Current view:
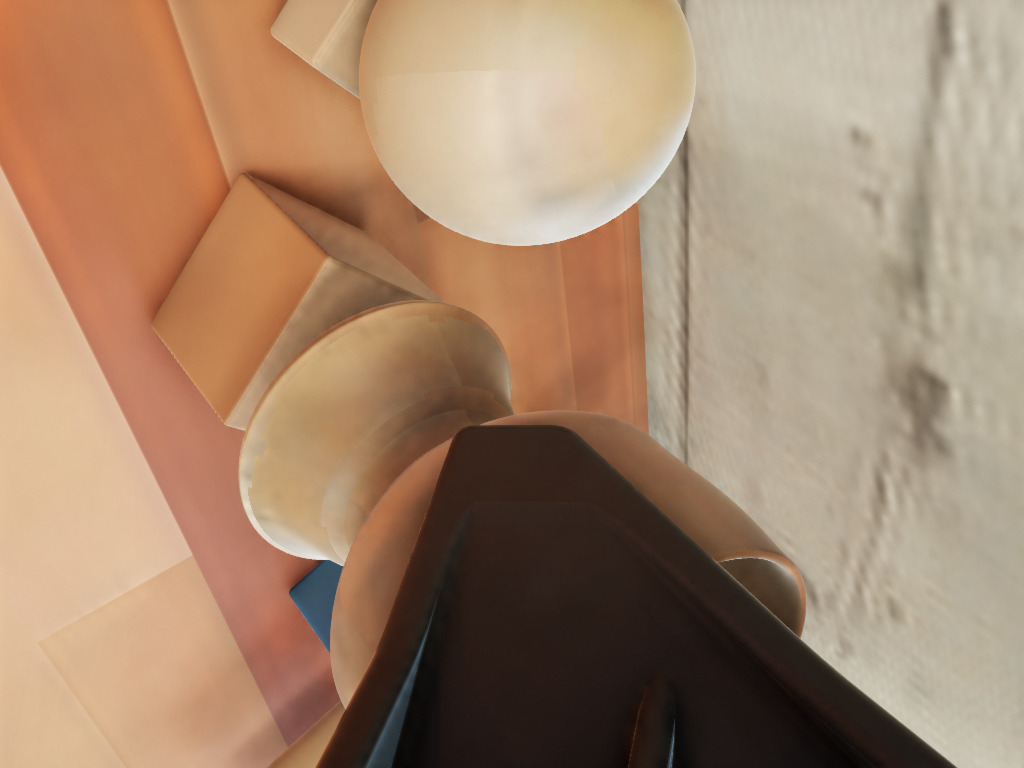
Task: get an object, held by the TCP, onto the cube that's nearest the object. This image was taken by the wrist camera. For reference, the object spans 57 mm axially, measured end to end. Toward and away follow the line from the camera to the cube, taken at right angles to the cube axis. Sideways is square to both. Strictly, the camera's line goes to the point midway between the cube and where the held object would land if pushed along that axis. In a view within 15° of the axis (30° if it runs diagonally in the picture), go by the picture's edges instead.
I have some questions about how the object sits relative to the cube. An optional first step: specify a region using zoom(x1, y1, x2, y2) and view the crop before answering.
zoom(0, 60, 630, 690)
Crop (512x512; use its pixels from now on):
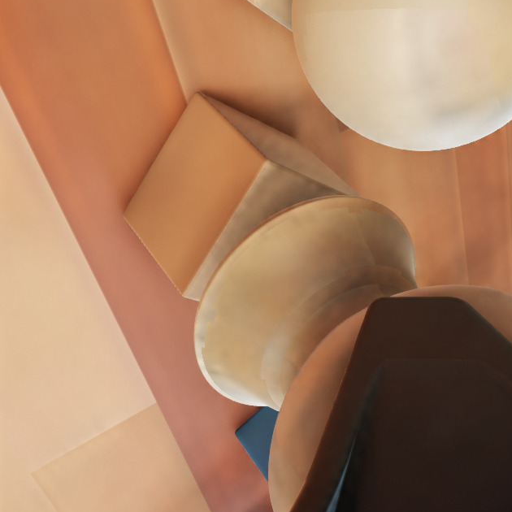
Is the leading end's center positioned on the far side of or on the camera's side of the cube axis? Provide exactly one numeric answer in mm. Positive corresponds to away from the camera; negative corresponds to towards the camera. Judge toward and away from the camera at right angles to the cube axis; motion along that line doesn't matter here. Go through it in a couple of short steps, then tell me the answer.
Leading end at (305, 299), cube at (281, 250)
Gap along the axis ≈ 18.4 mm
Pushed straight on, it lands at (255, 243)
Its miss has a component of 23.1 px towards the camera
Scale that way ≈ 4.0 px/mm
Offset = 23.1 / 4.0 = 5.8 mm
Final answer: -5.8
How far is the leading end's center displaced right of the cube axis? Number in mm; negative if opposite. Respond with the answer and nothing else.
-2.6
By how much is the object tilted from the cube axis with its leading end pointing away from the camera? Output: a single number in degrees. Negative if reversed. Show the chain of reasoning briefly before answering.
Leading end at (305, 299)
10 mm back along its center line: (335, 333)
If it were straight, that would be at (336, 333)
The difference has a component of 0.2 px towards the camera
At about 3.99 px/mm, that's 0.2 / 3.99 = 0.1 mm
Its back end leans asin(0.1 / 10) = 1° that way, so its leading end points away from the camera
Final answer: 1
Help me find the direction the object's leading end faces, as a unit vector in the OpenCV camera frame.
[-0.56, -0.53, 0.64]
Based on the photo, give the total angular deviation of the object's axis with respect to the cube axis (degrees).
1
